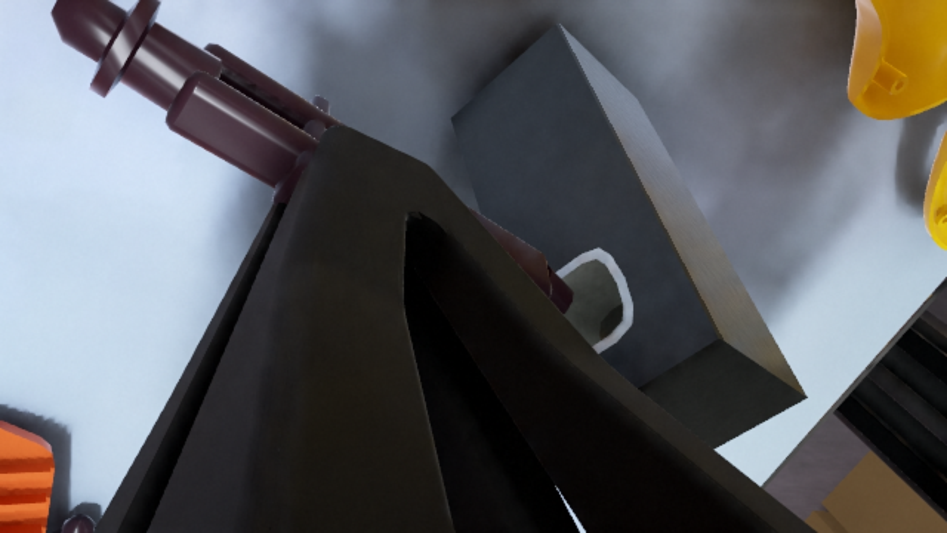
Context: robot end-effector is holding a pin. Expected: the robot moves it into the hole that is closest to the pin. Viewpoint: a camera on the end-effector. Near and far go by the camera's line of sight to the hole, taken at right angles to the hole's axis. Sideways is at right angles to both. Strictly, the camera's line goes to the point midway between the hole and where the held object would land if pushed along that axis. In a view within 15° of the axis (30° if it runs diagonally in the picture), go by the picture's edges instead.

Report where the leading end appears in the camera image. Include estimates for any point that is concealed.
x=558, y=304
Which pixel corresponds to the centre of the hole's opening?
x=583, y=305
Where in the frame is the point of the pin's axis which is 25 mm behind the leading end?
x=405, y=212
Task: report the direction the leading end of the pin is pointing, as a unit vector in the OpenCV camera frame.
[0.77, 0.46, 0.44]
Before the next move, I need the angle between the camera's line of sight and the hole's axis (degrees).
41
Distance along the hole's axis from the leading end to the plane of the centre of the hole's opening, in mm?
7.3 mm
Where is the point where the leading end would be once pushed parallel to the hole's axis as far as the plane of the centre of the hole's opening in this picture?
x=589, y=322
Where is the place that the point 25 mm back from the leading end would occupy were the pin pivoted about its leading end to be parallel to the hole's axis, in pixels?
x=427, y=229
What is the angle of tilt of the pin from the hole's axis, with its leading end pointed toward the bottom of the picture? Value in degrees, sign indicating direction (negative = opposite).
1
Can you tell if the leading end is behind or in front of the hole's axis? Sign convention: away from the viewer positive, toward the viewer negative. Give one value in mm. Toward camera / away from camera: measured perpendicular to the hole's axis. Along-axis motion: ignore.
-2.4
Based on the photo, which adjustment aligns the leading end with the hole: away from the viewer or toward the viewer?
away
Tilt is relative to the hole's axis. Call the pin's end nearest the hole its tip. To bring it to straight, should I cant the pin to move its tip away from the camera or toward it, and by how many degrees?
Tip away from the camera, 15°
